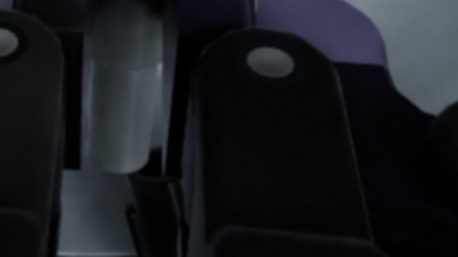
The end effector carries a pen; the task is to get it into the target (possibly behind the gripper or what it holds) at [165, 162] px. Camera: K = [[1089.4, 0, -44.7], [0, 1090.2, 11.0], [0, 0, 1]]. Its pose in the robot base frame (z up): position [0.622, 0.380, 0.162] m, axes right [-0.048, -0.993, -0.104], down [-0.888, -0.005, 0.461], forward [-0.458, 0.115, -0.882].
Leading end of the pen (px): (117, 153)
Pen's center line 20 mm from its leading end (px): (126, 33)
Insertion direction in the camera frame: [0.28, 0.92, 0.26]
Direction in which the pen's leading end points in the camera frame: [0.02, 0.85, 0.52]
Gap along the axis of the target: 5.5 mm
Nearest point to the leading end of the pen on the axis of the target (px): (157, 127)
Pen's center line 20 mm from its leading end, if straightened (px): (81, 22)
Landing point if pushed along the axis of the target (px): (127, 188)
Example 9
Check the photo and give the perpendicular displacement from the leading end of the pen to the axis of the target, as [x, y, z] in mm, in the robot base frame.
[0.5, -5.8, -5.8]
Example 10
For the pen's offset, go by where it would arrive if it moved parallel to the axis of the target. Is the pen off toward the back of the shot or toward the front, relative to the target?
Toward the front
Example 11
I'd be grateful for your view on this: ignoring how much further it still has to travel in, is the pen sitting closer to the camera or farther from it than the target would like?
closer
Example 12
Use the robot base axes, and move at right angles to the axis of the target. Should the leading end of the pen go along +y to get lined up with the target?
No
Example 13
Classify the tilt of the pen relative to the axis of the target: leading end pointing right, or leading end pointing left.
Left
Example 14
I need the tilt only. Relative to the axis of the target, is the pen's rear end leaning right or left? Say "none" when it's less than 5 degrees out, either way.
Right
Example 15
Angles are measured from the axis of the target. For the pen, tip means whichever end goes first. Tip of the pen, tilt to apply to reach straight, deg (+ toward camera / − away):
15.4°
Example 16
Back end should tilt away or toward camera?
away
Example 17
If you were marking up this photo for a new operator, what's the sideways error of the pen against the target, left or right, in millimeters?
Left, 6.3 mm
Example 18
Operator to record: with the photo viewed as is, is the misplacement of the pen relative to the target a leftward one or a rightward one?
Leftward
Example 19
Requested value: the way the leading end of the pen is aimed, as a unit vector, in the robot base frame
[-1.00, 0.04, -0.07]
